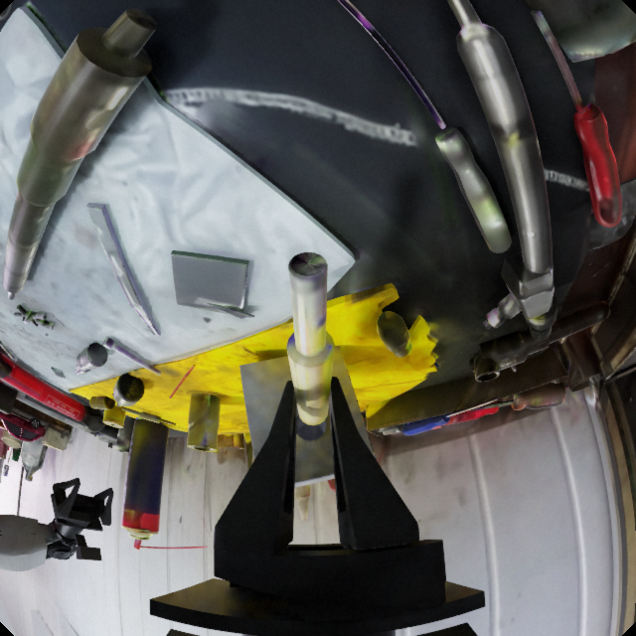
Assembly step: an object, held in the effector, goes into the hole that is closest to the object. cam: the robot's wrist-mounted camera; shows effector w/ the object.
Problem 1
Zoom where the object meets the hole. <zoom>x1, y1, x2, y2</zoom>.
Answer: <zoom>260, 360, 360, 460</zoom>
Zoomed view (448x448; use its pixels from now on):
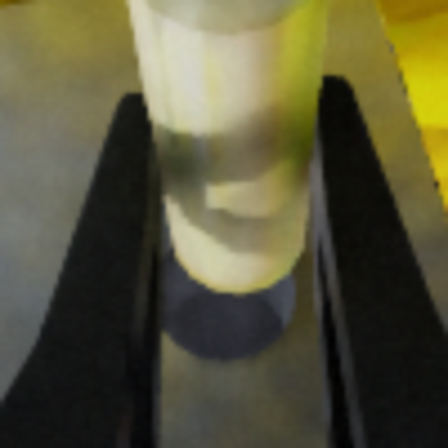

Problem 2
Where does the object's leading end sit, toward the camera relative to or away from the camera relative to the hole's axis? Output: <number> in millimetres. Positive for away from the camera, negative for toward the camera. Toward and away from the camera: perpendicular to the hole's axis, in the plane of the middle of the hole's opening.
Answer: 5.9

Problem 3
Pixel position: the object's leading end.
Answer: [238, 231]

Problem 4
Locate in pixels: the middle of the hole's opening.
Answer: [224, 293]

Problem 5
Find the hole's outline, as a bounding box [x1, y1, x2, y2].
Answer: [153, 228, 294, 360]

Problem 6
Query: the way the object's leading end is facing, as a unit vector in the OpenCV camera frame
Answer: [0.00, 0.58, 0.81]

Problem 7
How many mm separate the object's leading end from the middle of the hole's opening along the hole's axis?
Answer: Unclear when looking along the axis: about 4 to 24 mm. A look from the side would help.

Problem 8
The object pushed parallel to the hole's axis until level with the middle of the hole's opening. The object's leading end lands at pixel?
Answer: [238, 252]

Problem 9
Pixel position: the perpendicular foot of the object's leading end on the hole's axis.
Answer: [223, 274]

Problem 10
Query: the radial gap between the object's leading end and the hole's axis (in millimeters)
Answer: 6.2 mm
